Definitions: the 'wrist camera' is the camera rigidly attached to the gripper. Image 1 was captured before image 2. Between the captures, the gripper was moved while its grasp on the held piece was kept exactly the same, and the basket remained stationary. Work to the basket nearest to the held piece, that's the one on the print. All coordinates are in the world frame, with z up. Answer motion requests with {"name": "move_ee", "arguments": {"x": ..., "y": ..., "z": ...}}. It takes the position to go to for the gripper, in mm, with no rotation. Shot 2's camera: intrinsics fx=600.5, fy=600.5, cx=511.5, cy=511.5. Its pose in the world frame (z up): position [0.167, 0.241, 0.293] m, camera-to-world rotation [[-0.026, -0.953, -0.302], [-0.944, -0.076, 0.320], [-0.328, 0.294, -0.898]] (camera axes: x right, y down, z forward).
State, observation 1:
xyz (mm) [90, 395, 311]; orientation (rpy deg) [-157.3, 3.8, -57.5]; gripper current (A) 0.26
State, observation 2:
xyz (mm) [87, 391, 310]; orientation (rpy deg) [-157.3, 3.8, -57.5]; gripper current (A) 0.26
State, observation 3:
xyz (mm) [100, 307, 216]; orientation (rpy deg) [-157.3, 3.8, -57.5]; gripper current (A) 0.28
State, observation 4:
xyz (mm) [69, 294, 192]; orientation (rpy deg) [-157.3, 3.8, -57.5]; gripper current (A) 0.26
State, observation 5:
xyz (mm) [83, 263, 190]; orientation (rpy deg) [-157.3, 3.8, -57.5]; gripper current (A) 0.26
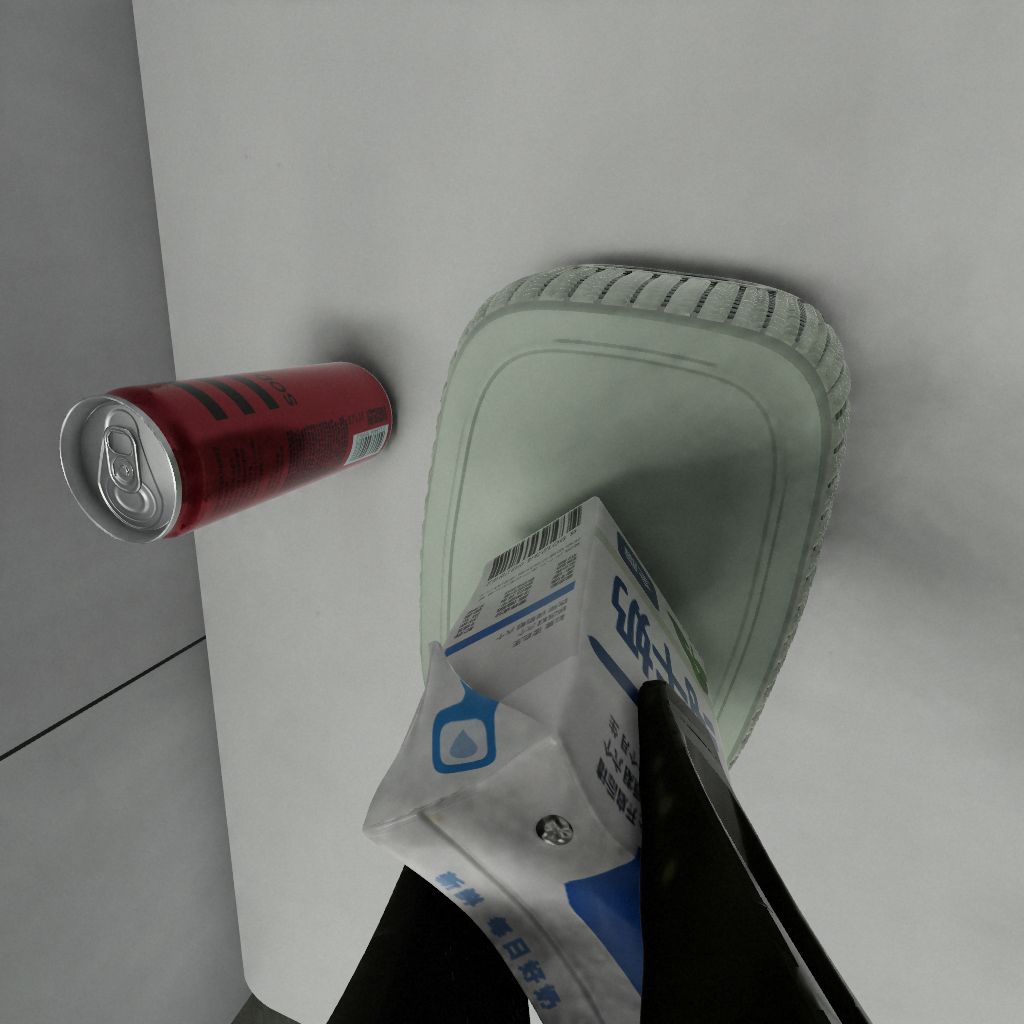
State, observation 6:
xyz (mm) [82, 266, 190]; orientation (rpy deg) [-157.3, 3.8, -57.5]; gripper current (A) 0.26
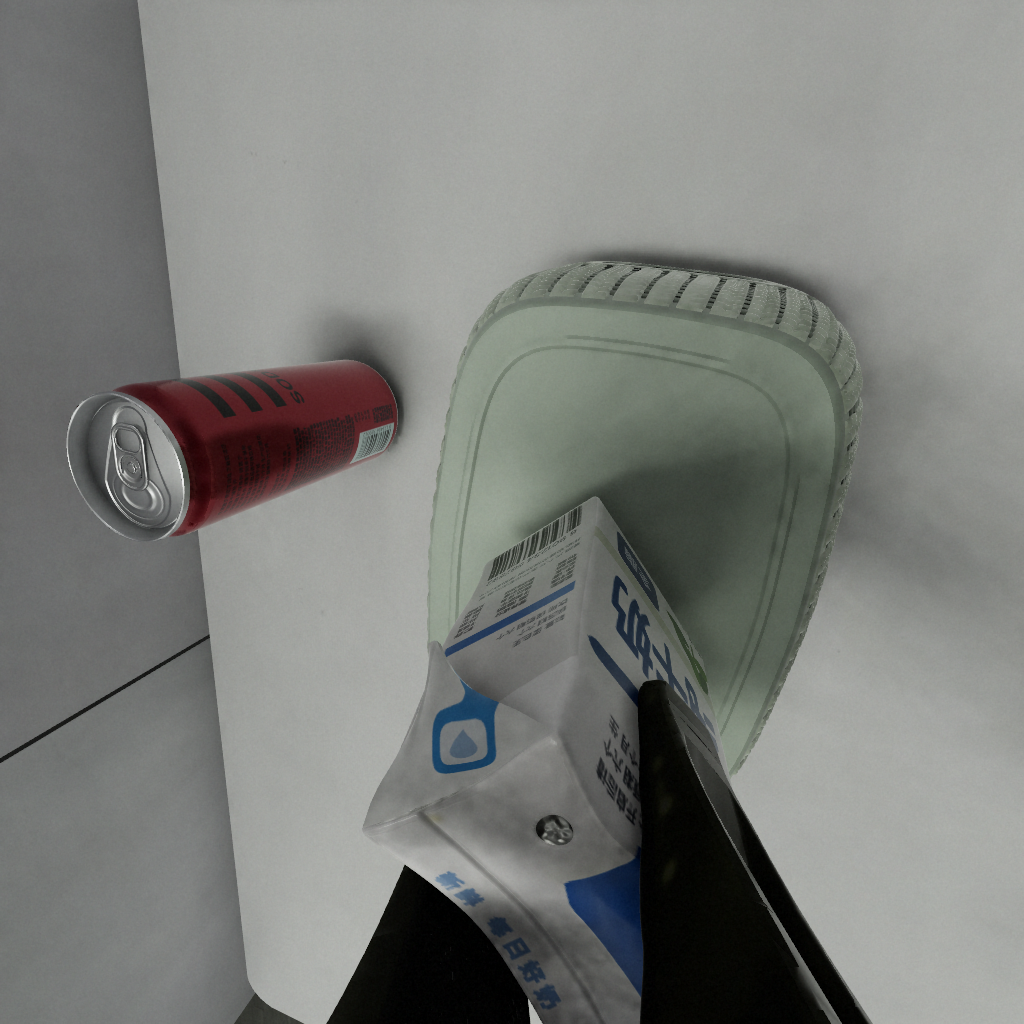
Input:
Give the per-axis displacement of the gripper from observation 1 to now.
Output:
[-8, -129, -121]
